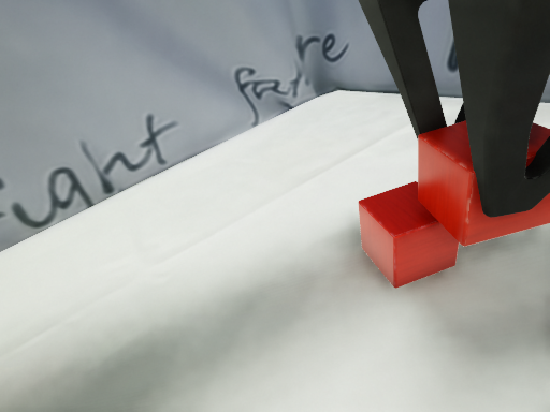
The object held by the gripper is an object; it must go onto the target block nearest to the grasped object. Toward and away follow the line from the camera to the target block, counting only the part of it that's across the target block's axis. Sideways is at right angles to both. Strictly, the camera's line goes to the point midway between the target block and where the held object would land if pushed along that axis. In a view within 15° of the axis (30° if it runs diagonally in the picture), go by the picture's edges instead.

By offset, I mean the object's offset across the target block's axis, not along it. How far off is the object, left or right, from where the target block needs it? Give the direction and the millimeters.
25.8 mm right
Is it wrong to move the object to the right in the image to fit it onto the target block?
Yes
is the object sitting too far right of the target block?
yes
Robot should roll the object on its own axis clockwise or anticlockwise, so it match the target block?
anticlockwise
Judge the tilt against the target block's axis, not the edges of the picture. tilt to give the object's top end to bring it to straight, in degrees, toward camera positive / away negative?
-2°
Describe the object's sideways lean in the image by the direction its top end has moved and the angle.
Left, 2°
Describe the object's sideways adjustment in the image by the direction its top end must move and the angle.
Right, 2°
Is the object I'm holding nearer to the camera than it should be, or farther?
It's nearer than it should be.
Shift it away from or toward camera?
Away
